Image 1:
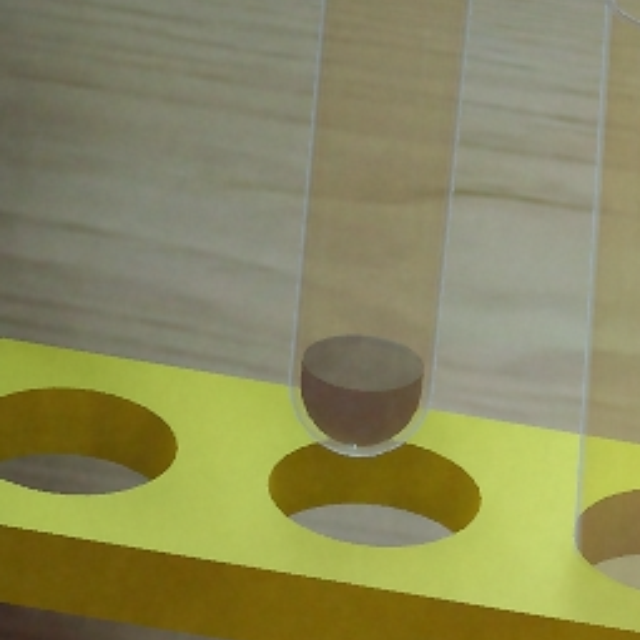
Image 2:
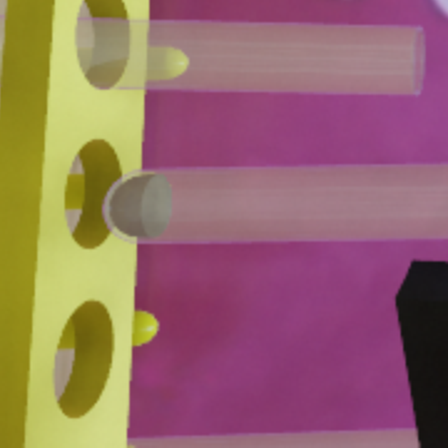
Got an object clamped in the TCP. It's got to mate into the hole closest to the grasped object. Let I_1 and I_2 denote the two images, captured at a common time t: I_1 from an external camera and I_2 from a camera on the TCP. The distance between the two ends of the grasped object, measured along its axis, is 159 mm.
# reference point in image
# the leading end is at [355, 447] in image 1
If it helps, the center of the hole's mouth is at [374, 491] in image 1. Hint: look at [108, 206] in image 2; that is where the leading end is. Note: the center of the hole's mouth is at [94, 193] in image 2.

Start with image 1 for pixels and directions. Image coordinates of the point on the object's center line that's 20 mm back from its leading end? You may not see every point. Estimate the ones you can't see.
[371, 276]

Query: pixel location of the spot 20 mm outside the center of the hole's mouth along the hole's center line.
[391, 324]

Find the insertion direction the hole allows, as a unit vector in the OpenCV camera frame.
[-0.12, 0.87, 0.48]

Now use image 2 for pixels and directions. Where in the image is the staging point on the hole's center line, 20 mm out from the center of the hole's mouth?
[193, 190]

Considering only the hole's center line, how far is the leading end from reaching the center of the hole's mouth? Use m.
0.0038 m

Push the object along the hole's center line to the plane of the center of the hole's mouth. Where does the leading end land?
[89, 207]

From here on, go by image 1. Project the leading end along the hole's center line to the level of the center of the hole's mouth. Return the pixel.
[352, 479]

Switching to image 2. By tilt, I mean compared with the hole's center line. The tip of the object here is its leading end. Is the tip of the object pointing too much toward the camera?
No

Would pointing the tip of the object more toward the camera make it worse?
No

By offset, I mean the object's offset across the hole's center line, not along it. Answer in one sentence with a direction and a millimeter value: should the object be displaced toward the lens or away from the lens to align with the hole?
It should be displaced 1.7 mm away from the lens.

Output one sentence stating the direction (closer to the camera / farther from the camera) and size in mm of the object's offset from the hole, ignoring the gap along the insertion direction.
The object is 1.7 mm closer to the camera.

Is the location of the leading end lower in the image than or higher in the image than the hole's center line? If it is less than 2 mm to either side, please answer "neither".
lower

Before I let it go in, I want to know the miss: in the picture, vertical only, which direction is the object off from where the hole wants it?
Down

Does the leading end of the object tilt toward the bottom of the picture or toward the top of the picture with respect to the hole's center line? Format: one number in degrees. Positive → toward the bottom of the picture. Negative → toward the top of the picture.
-1

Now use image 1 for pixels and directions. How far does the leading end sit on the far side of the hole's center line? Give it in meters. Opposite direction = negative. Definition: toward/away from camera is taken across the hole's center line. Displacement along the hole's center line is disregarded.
0.0021
